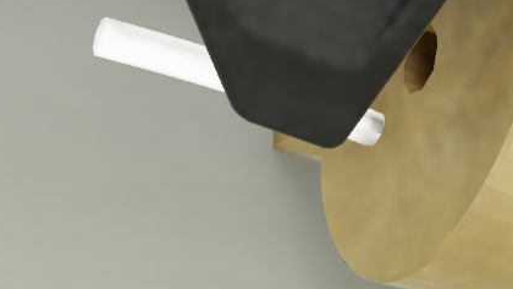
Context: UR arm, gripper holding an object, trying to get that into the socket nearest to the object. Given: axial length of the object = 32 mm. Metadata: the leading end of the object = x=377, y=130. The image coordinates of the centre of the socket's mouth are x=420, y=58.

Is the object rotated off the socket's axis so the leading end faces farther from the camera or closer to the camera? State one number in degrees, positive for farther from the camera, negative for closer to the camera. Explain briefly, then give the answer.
If it were straight, the object would be seen about 66° from end-on
It's seen about 67° from end-on
Its rear end leans 67 - 66 = 1° farther from the camera, so its leading end points closer to the camera
So: -1
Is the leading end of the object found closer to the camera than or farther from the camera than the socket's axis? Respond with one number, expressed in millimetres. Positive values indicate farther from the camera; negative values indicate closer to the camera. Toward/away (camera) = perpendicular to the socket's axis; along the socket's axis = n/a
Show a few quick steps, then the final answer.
Leading end at x=377, y=130, socket at x=420, y=58
Gap along the axis ≈ 4.9 mm
Pushed straight in, it lands at x=415, y=141
Its miss has a component of 19.5 px closer to the camera
Scale that way ≈ 3.69 px/mm
Offset = 19.5 / 3.69 = 5.3 mm
So: -5.3
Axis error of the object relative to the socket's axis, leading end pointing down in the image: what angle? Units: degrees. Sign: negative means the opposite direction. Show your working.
Leading end at x=377, y=130
30 mm back along its center line: x=114, y=40
If it were straight, that would be at x=111, y=53
The difference has a component of 13.2 px up in the image
At about 10.0 px/mm, that's 13.2 / 10.0 = 1.3 mm
Its rear end leans asin(1.3 / 30) = 2° that way, so its leading end points down in the image
So: 2
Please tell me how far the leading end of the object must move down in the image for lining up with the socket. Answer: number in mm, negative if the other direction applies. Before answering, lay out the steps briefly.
Leading end at x=377, y=130, socket at x=420, y=58
Gap along the axis ≈ 4.9 mm
Pushed straight in, it lands at x=415, y=141
Its miss has a component of 80.9 px down in the image
Scale that way ≈ 8.71 px/mm
Offset = 80.9 / 8.71 = 9.3 mm
So: -9.3
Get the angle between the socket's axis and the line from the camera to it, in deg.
65°
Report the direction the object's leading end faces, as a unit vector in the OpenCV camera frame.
[0.82, 0.28, 0.51]
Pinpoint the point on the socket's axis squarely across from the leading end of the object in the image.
x=383, y=46
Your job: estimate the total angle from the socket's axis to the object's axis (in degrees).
3°
